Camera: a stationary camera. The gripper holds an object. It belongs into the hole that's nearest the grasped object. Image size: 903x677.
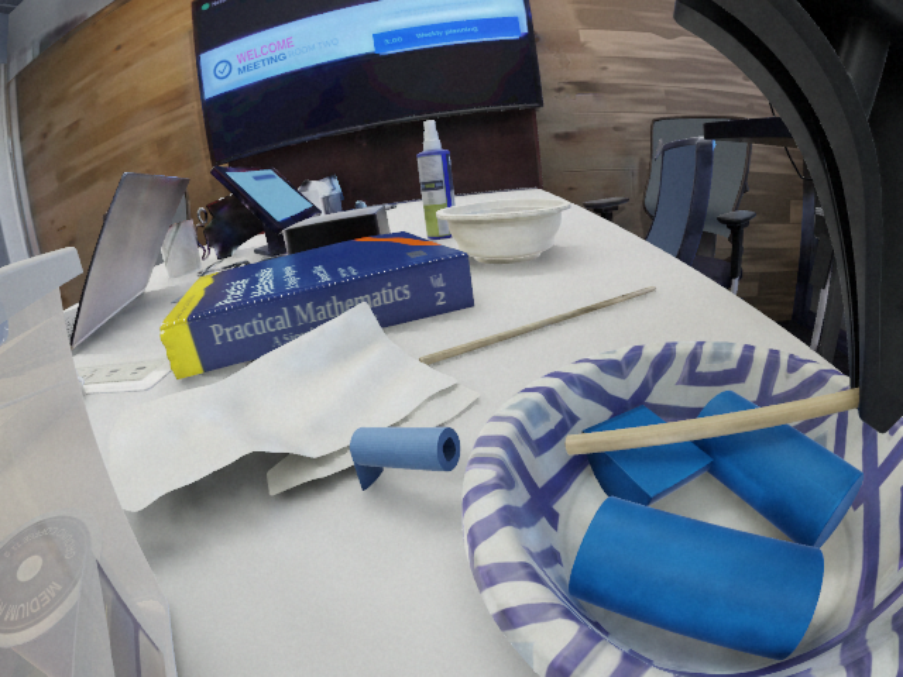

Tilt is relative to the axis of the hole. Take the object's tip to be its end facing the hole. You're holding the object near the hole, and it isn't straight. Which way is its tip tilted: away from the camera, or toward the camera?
away

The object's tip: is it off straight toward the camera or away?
Away, by 1.7°.

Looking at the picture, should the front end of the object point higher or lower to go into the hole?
higher

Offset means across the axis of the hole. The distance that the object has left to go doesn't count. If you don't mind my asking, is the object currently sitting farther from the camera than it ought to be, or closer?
farther

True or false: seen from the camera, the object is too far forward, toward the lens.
False
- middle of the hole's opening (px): [449, 449]
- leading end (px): [567, 445]
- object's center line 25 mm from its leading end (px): [651, 435]
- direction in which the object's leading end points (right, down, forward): [-0.83, 0.19, 0.52]

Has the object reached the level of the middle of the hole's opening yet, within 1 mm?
no
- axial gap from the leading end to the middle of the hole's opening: 40 mm
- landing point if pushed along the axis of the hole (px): [452, 445]
